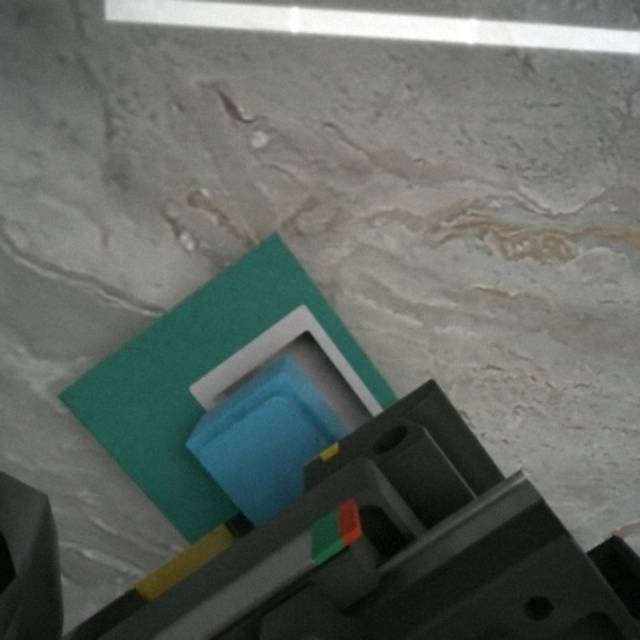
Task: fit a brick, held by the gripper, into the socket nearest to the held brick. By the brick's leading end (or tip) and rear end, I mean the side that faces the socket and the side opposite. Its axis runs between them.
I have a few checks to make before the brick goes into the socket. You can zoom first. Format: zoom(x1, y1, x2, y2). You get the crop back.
zoom(160, 230, 550, 620)
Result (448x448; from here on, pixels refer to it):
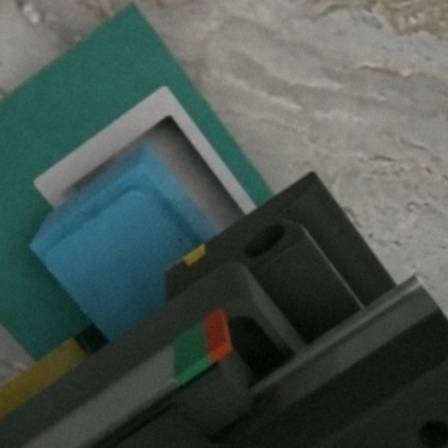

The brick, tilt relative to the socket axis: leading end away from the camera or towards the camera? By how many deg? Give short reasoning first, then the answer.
If it were straight, the brick would be seen about 26° from end-on
It's seen about 26° from end-on
Its rear end leans 26 - 26 = 0°
Answer: 0°

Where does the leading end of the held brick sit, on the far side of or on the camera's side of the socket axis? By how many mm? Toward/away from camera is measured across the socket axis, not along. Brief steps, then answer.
Leading end at x=173, y=274, socket at x=191, y=251
Gap along the axis ≈ 5.7 mm
Pushed straight in, it lands at x=172, y=264
Its miss has a component of 9.3 px away from the camera
Scale that way ≈ 3.54 px/mm
Offset = 9.3 / 3.54 = 2.6 mm
Answer: Far side, 2.6 mm

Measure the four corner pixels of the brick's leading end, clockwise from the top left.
x=46, y=215, x=146, y=140, x=296, y=331, x=198, y=397
